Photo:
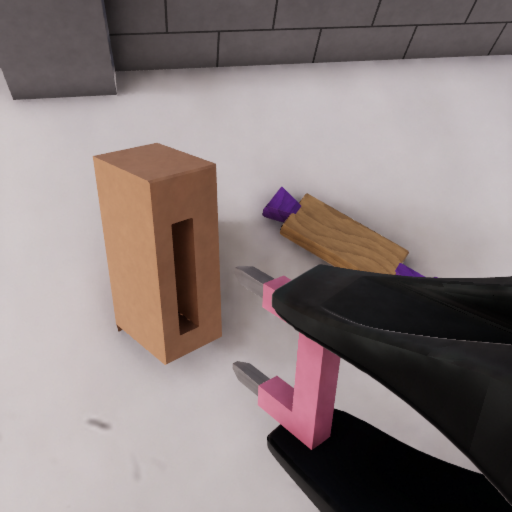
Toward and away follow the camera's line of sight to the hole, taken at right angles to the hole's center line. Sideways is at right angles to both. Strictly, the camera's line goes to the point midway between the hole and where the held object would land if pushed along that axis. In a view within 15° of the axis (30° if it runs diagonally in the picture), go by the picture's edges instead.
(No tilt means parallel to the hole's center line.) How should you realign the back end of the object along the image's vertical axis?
Tilt it up

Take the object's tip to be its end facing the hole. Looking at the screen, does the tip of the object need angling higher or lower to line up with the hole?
Lower

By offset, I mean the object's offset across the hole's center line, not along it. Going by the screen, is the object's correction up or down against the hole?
The correction is up on the screen.

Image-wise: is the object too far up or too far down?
Too far down

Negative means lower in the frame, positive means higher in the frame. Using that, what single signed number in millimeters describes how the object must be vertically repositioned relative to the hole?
+2.5 mm

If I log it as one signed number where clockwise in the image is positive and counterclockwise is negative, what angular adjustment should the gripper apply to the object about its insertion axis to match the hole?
-2°

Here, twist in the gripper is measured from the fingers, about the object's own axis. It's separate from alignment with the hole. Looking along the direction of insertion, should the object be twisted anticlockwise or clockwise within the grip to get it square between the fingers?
anticlockwise

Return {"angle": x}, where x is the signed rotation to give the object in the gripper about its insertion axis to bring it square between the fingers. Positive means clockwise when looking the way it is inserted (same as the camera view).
{"angle": -3}
